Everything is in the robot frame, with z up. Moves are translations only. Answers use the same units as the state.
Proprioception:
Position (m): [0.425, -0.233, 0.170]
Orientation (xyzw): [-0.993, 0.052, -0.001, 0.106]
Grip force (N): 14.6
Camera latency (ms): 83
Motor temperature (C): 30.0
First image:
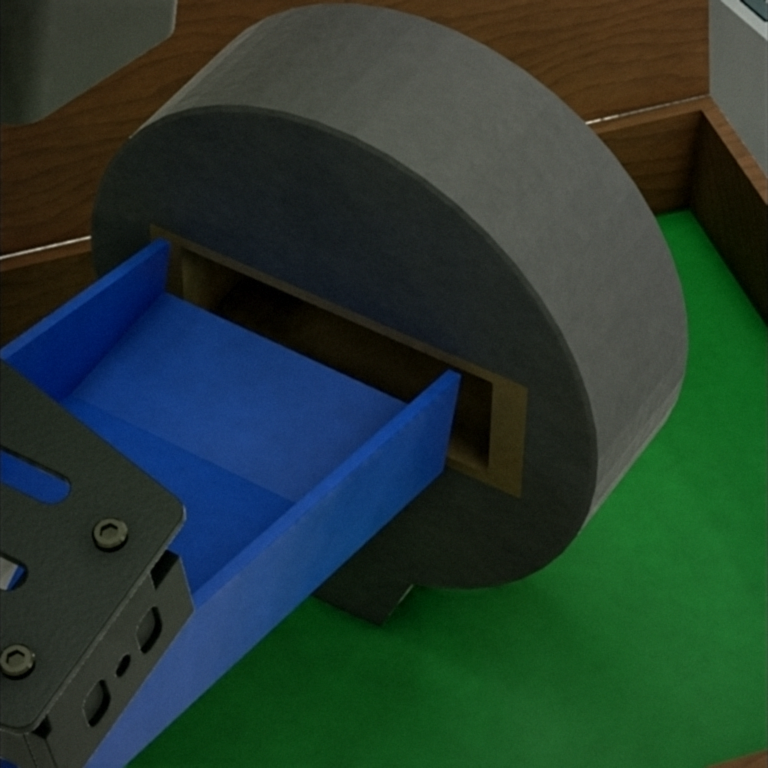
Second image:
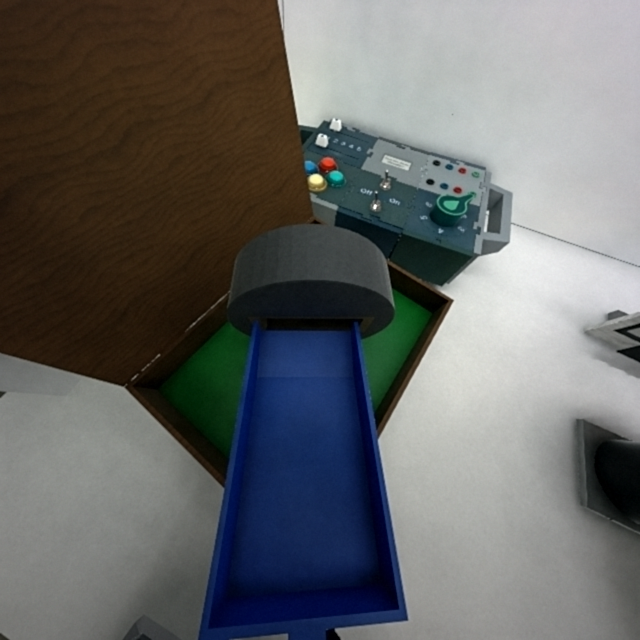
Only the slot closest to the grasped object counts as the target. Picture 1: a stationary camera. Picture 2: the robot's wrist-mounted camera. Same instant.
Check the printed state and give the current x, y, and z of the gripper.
[0.425, -0.233, 0.170]
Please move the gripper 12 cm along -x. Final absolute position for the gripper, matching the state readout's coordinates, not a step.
[0.305, -0.233, 0.170]
